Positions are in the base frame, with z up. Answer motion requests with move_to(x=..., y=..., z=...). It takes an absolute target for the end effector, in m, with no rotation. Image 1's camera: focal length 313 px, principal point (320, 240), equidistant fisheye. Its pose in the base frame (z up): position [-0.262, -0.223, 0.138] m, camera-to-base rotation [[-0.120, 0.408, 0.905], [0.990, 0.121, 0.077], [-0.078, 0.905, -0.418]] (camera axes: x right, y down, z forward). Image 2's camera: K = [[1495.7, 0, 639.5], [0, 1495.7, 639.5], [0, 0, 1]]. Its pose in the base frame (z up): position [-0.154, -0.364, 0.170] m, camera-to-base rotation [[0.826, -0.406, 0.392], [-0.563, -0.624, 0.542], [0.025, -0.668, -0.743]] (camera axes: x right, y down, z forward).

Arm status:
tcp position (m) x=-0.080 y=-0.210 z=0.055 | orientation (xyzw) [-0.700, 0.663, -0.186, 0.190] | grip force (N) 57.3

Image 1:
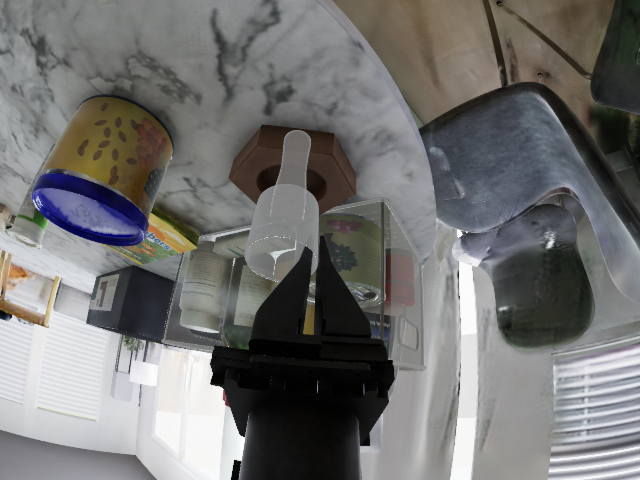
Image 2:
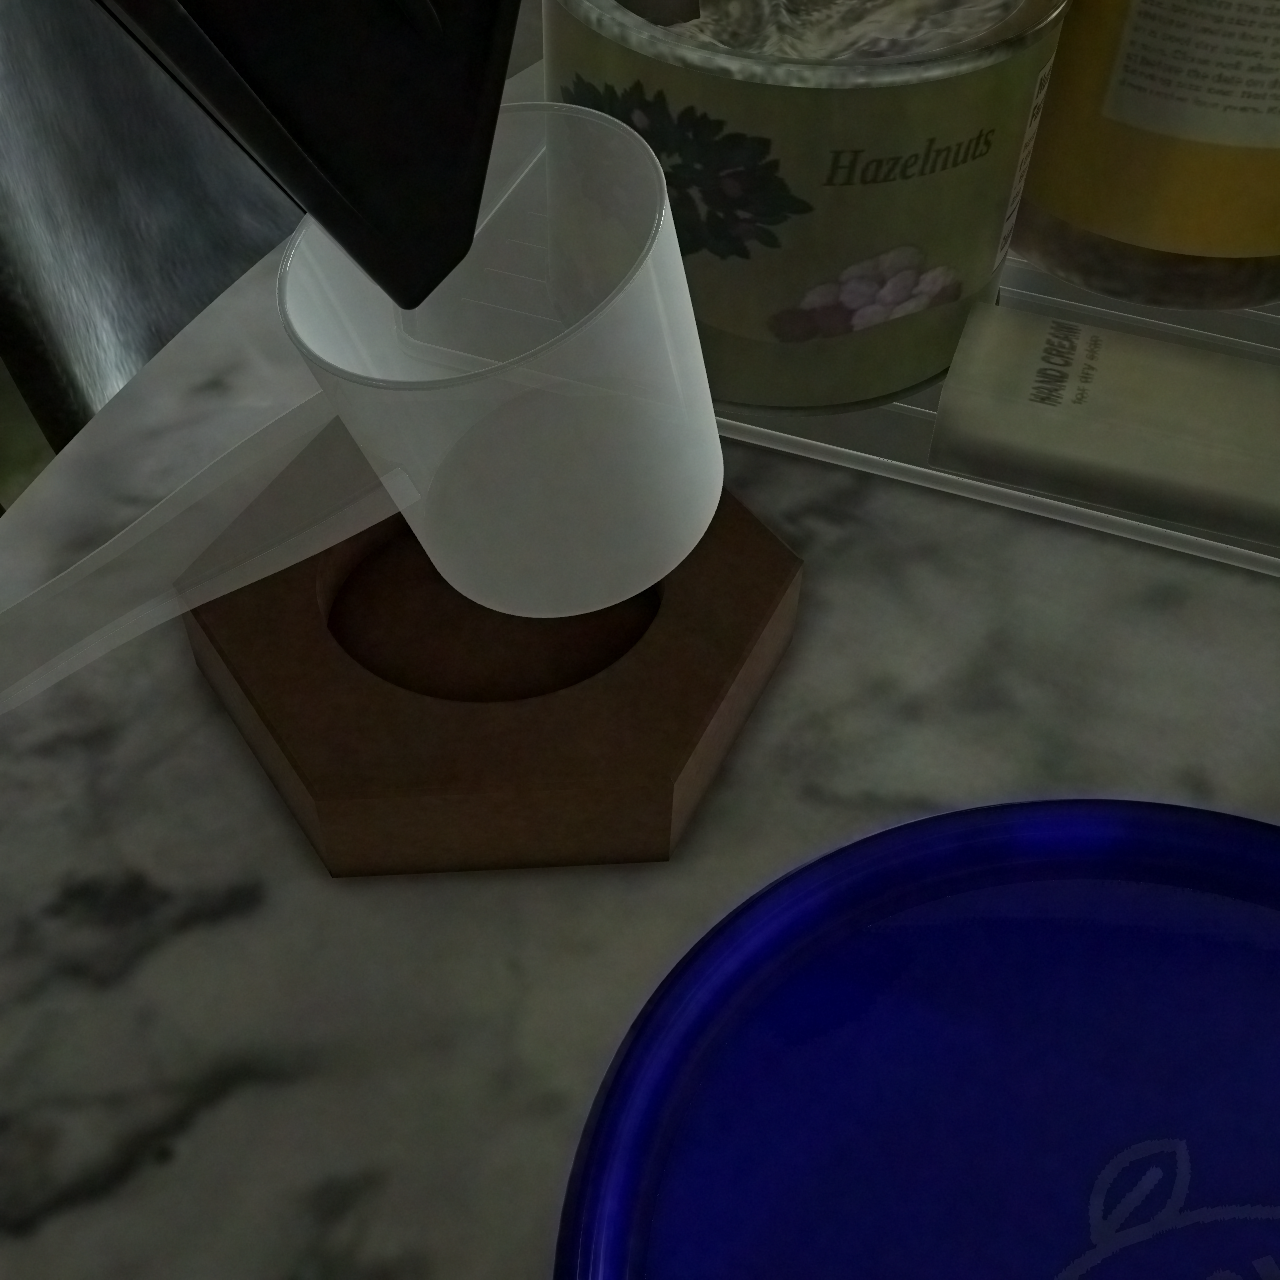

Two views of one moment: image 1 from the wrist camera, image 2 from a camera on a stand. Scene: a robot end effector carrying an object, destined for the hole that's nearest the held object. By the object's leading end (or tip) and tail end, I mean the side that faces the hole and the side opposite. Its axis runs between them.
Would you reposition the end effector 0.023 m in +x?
move_to(x=-0.057, y=-0.210, z=0.055)
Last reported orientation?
[-0.700, 0.663, -0.186, 0.190]
